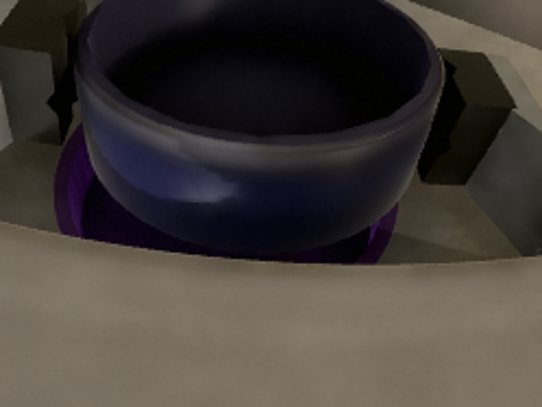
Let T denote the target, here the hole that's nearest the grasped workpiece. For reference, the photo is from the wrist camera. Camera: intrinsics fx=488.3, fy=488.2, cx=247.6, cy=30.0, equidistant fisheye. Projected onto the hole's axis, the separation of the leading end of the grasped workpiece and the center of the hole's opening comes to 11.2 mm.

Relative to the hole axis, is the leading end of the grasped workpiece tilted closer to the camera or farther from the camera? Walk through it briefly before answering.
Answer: Leading end at (252, 131)
20 mm back along its center line: (261, 28)
If it were straight, that would be at (258, 35)
The difference has a component of 8.1 px farther from the camera
At about 3.61 px/mm, that's 8.1 / 3.61 = 2.2 mm
Its rear end leans asin(2.2 / 20) = 6° that way, so its leading end points closer to the camera
Answer: closer
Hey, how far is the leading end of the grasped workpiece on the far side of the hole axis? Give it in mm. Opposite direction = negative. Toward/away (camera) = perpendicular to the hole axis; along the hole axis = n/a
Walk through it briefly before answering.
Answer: Leading end at (252, 131), hole at (226, 168)
Gap along the axis ≈ 11.2 mm
Pushed straight in, it lands at (249, 172)
Its miss has a component of 2.8 px closer to the camera
Scale that way ≈ 3.95 px/mm
Offset = 2.8 / 3.95 = 0.7 mm
Answer: -0.7
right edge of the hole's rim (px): (381, 170)
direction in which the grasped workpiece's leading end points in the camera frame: [-0.06, 0.89, 0.45]
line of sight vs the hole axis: 41°
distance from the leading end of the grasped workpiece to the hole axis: 4.5 mm
